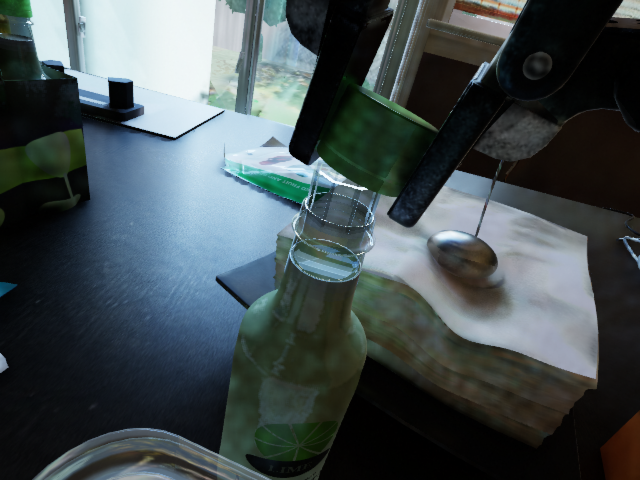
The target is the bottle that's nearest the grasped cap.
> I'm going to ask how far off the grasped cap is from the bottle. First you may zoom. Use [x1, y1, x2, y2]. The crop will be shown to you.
[290, 70, 450, 230]
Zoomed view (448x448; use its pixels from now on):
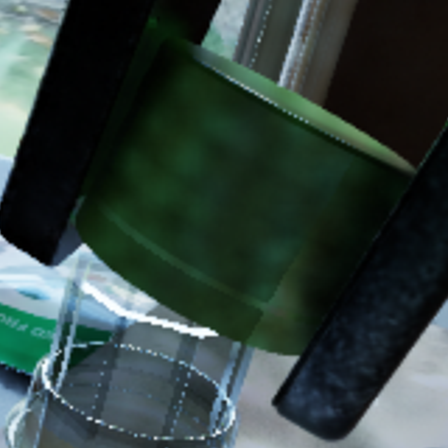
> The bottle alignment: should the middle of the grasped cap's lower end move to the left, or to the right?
Left
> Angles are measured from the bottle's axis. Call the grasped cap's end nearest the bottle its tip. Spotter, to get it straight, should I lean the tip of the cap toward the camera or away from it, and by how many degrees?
Away from the camera, 5°
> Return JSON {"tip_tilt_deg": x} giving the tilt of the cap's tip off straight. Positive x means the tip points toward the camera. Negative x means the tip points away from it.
{"tip_tilt_deg": 5}
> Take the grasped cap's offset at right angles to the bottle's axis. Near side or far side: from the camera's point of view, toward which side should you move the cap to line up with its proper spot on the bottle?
Far side
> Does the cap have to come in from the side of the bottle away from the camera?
No
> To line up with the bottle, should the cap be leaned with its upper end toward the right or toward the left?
Its upper end should be leaned toward the left.
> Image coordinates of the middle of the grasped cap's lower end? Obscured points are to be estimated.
(196,281)
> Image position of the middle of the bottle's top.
(168,289)
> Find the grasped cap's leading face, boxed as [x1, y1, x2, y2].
[72, 212, 316, 357]
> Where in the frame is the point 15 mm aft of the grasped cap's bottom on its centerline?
(278,132)
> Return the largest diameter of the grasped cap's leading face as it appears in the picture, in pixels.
275 px
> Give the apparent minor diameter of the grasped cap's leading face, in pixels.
68 px
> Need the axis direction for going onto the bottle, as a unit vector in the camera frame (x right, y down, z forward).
[-0.22, 0.83, 0.51]
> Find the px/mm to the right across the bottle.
10.1
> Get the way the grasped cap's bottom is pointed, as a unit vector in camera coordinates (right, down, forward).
[-0.43, 0.79, 0.44]
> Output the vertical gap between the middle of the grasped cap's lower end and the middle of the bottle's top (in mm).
2.9 mm
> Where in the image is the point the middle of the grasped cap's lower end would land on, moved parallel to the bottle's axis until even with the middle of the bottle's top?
(187,309)
